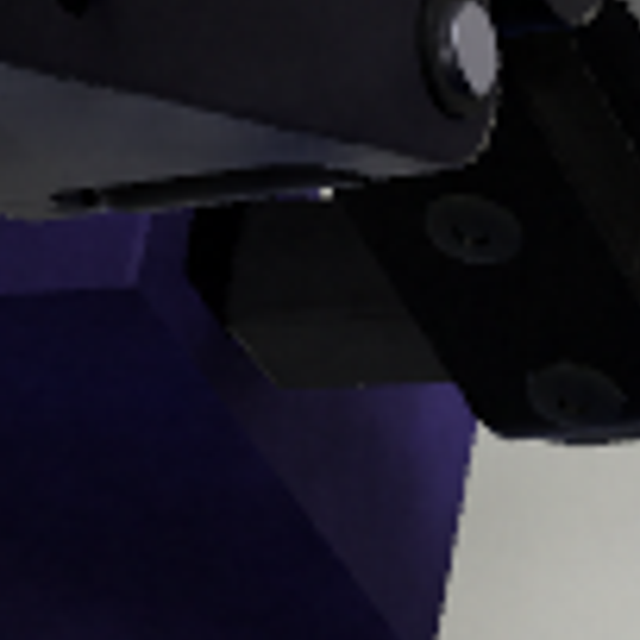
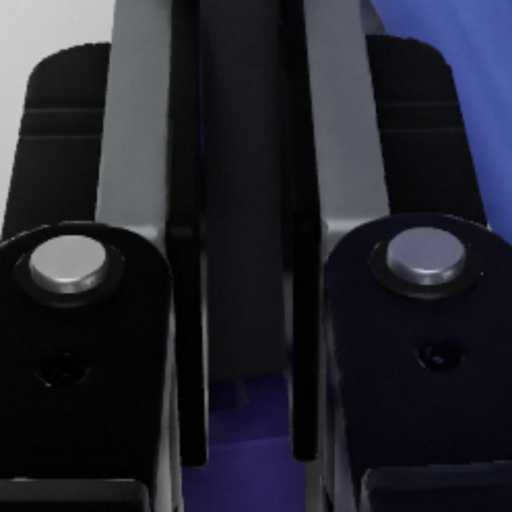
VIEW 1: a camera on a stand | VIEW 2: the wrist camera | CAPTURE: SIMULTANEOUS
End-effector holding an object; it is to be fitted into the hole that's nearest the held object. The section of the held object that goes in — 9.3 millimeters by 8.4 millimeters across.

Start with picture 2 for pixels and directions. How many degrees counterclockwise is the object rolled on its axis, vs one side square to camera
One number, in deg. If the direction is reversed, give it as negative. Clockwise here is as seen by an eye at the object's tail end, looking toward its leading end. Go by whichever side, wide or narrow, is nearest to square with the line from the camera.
10
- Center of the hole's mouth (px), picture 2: [182, 381]
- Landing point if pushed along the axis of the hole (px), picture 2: [236, 381]
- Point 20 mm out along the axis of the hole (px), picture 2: [175, 199]
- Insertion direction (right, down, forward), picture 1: [-0.96, 0.06, 0.27]
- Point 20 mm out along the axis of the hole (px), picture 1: [547, 214]
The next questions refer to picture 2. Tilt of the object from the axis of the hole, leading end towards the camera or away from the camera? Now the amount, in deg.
Away, 1°
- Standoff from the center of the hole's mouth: 3 mm
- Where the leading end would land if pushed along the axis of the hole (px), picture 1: [210, 299]
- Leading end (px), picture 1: [258, 296]
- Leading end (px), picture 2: [235, 354]
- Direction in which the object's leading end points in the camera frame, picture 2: [0.02, 0.87, 0.50]
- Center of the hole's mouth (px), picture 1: [231, 235]
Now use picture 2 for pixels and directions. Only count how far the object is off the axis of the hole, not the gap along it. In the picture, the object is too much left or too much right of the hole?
Too much right
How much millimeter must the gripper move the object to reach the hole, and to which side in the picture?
5 mm to the left
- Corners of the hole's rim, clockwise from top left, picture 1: [214, 108], [280, 202], [248, 362], [180, 270]
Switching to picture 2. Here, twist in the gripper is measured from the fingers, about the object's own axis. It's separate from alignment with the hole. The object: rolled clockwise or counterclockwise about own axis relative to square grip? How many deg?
Counterclockwise, 11°
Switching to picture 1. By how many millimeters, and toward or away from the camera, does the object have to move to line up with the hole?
3 mm away from the camera.
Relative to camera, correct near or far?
Far
